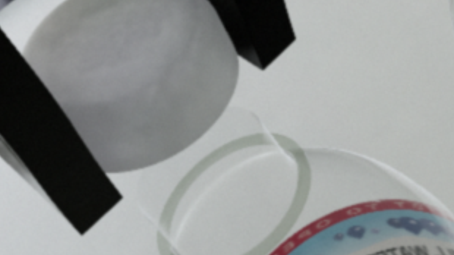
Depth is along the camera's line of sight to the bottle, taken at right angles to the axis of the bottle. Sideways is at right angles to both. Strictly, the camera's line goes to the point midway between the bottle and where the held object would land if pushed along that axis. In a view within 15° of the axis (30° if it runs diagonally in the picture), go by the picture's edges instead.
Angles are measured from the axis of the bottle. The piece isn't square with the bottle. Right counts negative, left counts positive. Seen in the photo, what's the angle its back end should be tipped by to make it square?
6°

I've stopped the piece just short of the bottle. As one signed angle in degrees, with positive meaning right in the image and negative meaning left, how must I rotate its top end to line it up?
-6°

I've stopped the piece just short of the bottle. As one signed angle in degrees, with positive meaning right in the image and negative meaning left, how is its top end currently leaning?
6°

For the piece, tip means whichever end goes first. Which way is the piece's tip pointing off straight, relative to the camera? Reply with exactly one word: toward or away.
away
